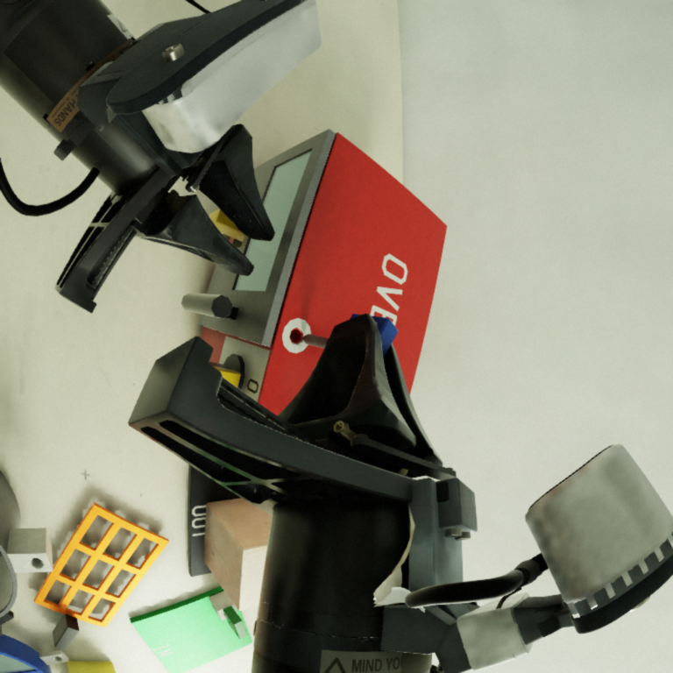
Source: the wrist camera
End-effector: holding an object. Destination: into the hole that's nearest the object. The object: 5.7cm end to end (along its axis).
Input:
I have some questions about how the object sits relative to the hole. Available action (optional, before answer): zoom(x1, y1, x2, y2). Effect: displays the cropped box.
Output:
zoom(240, 290, 340, 390)
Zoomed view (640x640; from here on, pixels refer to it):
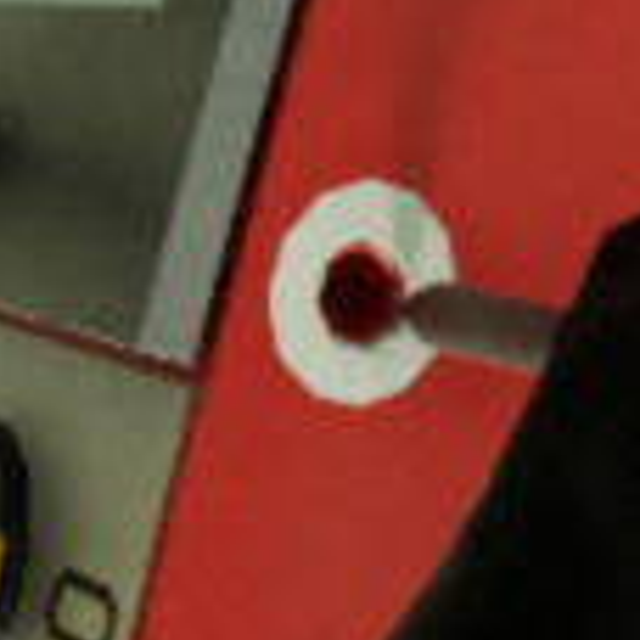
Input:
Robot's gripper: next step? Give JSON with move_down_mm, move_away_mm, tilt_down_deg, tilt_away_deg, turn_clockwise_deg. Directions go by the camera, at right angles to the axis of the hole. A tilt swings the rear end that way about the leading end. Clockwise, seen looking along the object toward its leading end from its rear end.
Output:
{"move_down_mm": -0.4, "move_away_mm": -3.6, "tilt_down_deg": 0, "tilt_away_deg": 0, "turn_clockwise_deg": 0}
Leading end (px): [406, 307]
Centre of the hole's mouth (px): [365, 293]
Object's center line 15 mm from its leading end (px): [509, 331]
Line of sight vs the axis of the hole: 36°
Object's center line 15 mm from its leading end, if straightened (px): [509, 330]
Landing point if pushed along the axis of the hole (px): [395, 304]
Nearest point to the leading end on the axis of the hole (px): [376, 295]
